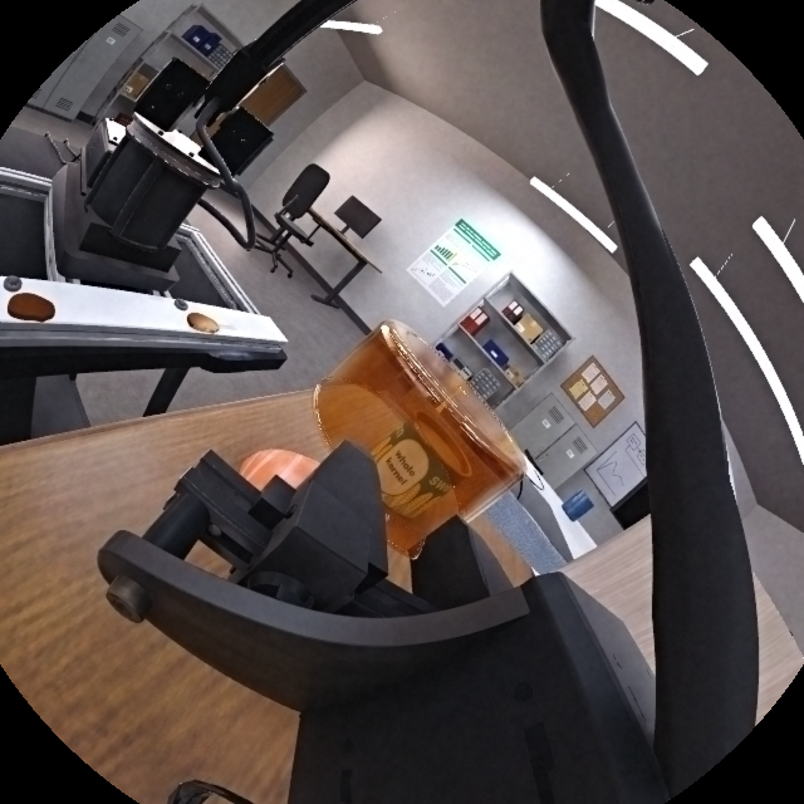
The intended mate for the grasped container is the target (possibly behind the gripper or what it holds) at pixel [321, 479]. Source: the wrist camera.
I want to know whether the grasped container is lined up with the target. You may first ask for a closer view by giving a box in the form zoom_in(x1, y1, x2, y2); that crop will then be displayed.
zoom_in(250, 340, 520, 610)
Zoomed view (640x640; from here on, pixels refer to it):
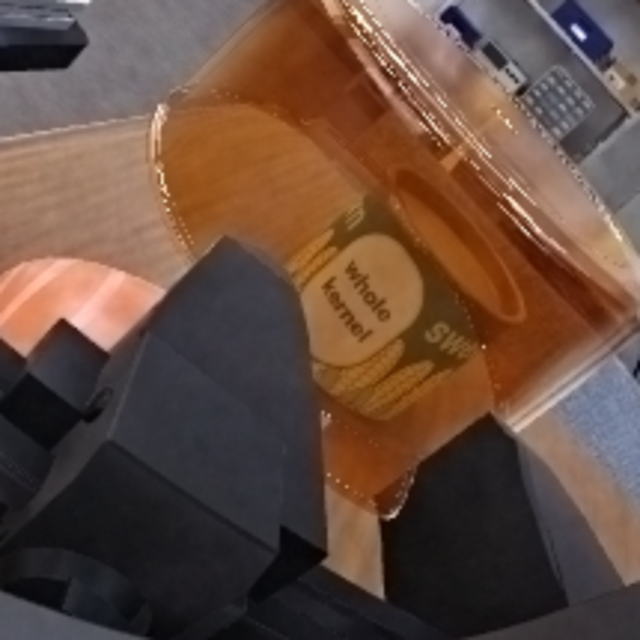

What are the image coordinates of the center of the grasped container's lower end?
(342, 264)

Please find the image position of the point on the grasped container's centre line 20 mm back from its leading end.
(424, 191)

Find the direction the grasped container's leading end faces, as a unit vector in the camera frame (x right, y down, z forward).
[-0.70, 0.66, 0.28]

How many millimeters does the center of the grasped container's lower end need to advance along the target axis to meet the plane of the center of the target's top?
35 mm

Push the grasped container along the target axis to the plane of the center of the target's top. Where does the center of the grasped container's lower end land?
(215, 372)

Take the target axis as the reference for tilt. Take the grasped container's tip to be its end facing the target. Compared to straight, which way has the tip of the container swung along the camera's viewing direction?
Away from the camera

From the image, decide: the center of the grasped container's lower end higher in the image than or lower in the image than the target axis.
Lower

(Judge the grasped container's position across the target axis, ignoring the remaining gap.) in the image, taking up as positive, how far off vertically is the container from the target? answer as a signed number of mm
-12 mm

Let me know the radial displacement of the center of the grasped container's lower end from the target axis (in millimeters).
12
